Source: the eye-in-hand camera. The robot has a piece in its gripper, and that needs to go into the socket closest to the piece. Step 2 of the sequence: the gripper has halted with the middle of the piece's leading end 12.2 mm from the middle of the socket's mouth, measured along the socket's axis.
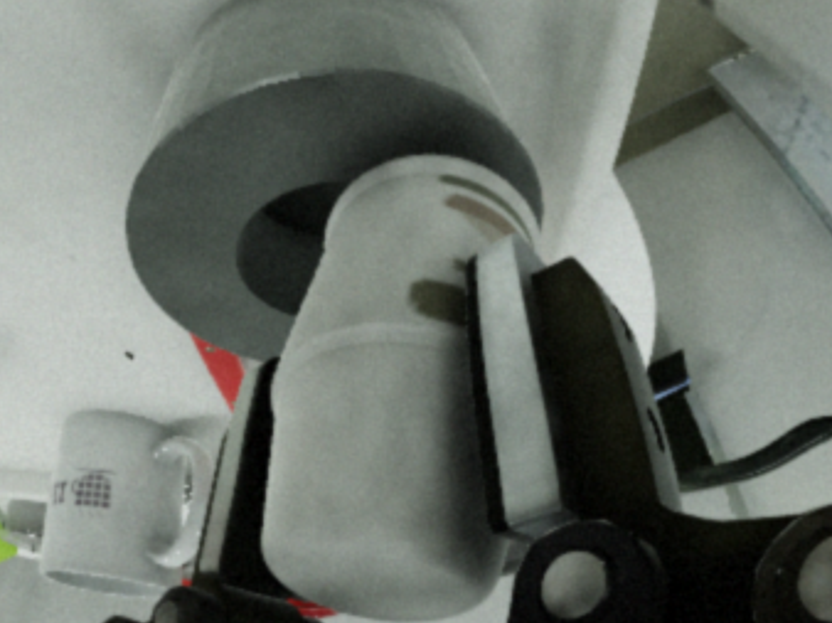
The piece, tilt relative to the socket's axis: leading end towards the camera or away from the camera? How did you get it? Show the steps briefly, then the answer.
If it were straight, the piece would be seen about 49° from end-on
It's seen about 34° from end-on
Its rear end leans 49 - 34 = 15° towards the camera, so its leading end points away from the camera
=> Away
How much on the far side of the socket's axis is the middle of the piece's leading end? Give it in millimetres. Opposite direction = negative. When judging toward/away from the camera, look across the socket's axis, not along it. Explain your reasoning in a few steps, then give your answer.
Leading end at (432, 252), socket at (338, 260)
Gap along the axis ≈ 12.2 mm
Pushed straight in, it lands at (422, 210)
Its miss has a component of 34.9 px towards the camera
Scale that way ≈ 3.13 px/mm
Offset = 34.9 / 3.13 = 11.2 mm
=> -11.2
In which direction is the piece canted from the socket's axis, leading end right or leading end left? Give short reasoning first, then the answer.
Leading end at (432, 252)
50 mm back along its center line: (399, 460)
If it were straight, that would be at (490, 493)
The difference has a component of 88.0 px left
At about 7.16 px/mm, that's 88.0 / 7.16 = 12.3 mm
Its rear end leans asin(12.3 / 50) = 14° that way, so its leading end points right
=> Right
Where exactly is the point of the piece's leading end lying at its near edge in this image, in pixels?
(429, 152)
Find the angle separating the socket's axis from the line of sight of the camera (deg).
48°
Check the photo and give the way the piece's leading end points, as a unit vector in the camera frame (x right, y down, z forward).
[0.17, -0.47, 0.86]
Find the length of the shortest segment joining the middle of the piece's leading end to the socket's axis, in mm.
23.1 mm
